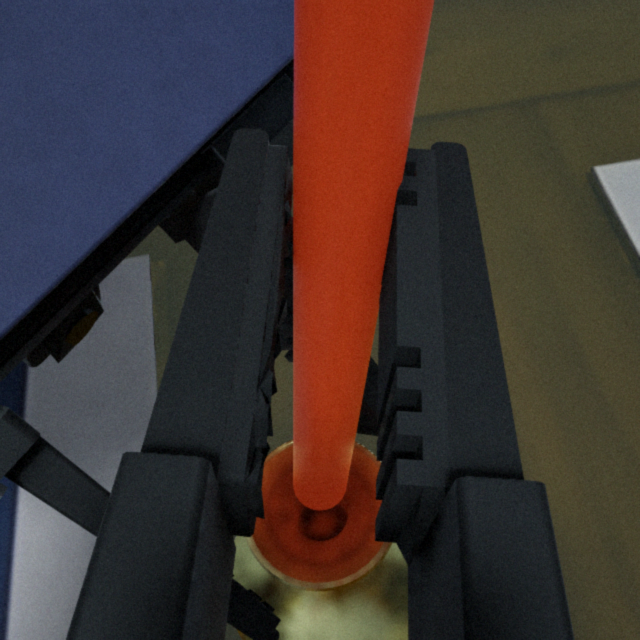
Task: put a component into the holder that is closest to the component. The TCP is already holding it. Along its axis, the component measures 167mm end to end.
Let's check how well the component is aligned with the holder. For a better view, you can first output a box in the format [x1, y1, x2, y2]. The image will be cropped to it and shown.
[170, 360, 450, 640]
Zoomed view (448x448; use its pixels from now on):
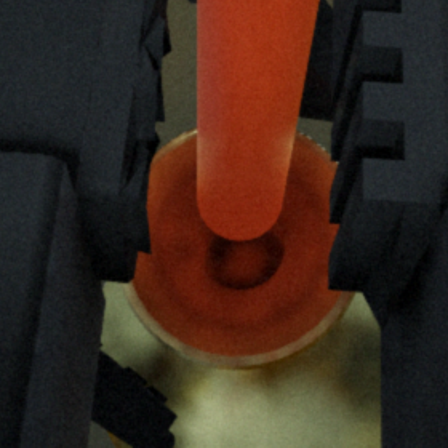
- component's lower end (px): [239, 201]
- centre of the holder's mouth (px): [239, 234]
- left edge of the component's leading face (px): [197, 209]
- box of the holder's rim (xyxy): [129, 130, 350, 350]
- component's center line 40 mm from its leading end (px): [251, 71]
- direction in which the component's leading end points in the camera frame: [-0.03, 0.55, 0.83]
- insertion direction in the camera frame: [0.07, 0.53, 0.84]
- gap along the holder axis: 4.8 mm
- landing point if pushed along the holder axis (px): [241, 211]
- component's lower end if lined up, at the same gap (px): [236, 224]
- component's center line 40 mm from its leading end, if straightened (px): [214, 78]
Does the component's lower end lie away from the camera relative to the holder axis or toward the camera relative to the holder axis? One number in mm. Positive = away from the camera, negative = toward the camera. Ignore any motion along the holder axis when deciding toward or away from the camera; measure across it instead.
+3.0
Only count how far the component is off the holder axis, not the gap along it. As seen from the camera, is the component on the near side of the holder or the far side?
far
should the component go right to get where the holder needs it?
no
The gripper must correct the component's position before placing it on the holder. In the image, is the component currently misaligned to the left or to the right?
To the right
